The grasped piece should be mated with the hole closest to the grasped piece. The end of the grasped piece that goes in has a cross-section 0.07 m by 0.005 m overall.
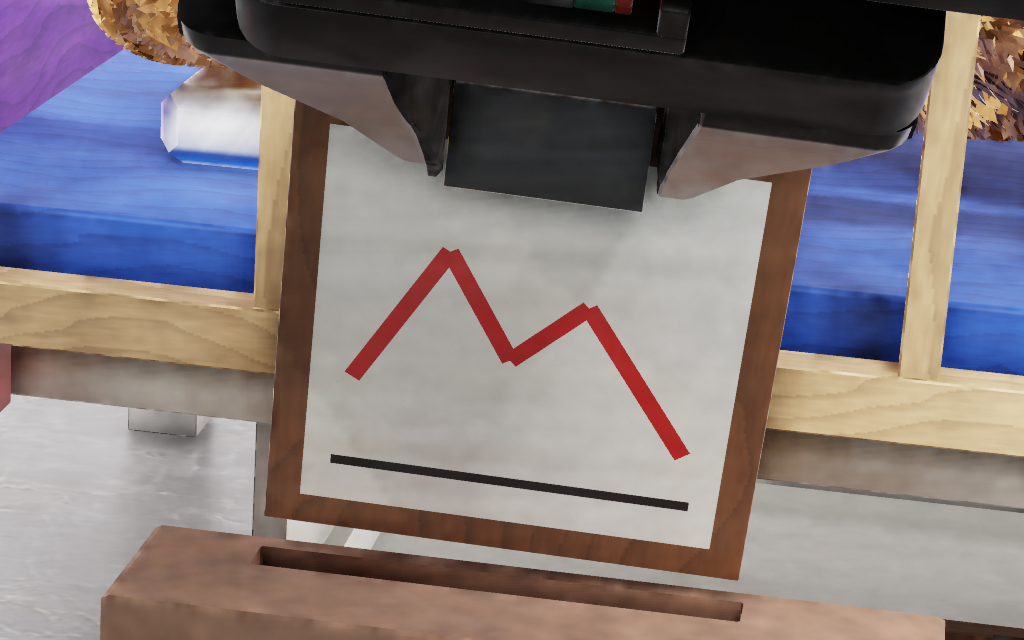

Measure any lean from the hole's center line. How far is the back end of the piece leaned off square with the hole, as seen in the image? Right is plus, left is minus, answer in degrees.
3°
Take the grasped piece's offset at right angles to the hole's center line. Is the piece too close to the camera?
No.
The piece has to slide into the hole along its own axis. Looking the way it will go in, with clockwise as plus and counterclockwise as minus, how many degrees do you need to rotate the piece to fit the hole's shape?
+5°
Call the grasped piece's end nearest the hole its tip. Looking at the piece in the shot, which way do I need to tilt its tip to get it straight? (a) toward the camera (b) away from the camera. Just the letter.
a
